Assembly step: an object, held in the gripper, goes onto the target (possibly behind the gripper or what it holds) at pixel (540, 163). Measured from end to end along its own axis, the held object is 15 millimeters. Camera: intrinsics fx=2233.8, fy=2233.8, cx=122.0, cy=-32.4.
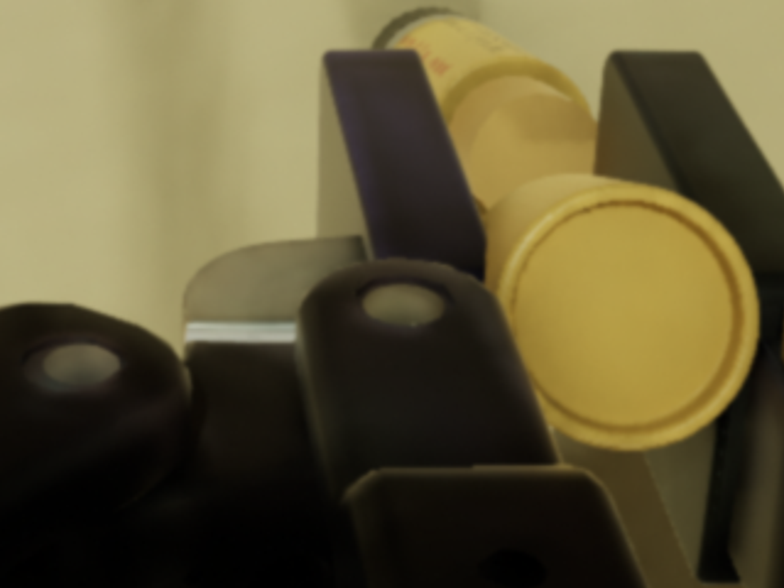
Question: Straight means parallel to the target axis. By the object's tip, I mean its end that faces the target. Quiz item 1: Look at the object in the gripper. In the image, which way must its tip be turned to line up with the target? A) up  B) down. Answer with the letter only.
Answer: A
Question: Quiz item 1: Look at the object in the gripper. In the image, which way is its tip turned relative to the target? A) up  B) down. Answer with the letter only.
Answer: B
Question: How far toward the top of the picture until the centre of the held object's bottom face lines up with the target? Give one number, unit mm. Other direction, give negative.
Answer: +1.8
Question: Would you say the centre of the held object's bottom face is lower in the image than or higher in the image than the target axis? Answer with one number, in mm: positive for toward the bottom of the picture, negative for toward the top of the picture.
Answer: +1.8
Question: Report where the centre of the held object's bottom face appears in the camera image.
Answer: [573, 293]
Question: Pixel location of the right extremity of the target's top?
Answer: [610, 163]
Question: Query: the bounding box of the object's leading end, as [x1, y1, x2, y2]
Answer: [454, 173, 692, 413]
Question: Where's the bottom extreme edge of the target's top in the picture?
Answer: [539, 232]
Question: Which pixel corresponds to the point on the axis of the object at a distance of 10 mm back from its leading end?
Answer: [608, 308]
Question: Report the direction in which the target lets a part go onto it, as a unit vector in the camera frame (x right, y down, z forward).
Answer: [0.00, -0.07, 1.00]
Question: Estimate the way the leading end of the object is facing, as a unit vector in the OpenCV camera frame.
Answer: [-0.01, 0.05, 1.00]
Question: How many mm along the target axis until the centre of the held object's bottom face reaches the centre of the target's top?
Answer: Unclear when looking along the axis: about 31 to 51 mm. A side view would settle it.
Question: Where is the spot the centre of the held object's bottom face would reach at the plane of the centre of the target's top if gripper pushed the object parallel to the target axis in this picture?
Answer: [470, 185]
